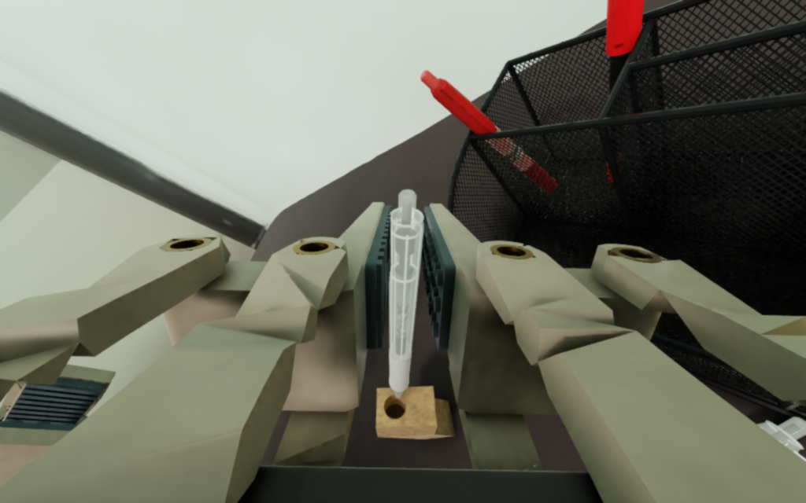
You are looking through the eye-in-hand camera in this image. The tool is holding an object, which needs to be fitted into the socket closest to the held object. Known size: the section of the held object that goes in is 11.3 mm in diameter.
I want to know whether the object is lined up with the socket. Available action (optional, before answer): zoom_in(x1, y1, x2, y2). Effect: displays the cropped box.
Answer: zoom_in(360, 340, 460, 440)
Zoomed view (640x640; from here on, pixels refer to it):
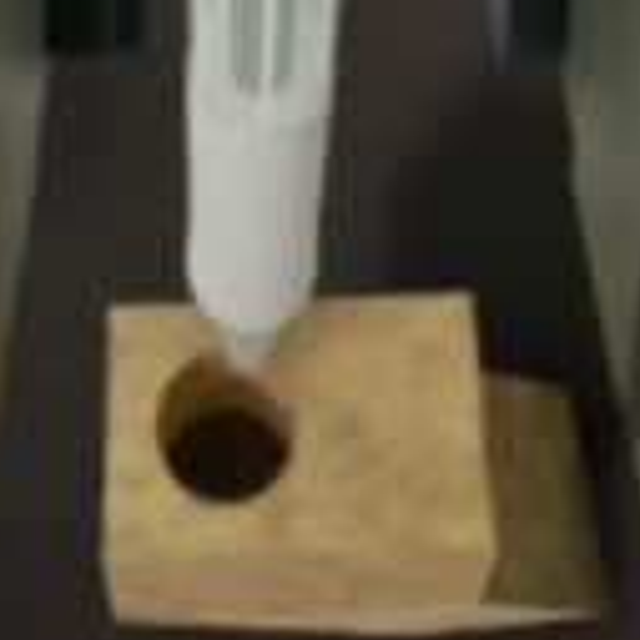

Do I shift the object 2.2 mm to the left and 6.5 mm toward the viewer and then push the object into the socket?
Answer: No. Tilt the object's rear end 3° toward the viewer, pivoting on its leading end. Then make that move, and push it straight in.

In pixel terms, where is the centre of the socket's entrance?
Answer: (225, 423)

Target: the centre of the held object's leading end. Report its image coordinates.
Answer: (247, 348)

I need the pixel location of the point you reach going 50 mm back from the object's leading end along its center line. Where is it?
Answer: (259, 96)

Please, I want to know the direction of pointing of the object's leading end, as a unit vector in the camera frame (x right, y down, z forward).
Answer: [-0.03, 0.75, 0.67]

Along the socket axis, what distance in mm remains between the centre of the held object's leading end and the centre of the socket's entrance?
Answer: 1.0 mm

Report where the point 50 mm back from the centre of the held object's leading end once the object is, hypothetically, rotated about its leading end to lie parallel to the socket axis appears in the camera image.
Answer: (248, 128)

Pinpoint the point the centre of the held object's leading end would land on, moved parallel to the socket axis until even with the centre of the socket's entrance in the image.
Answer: (247, 351)
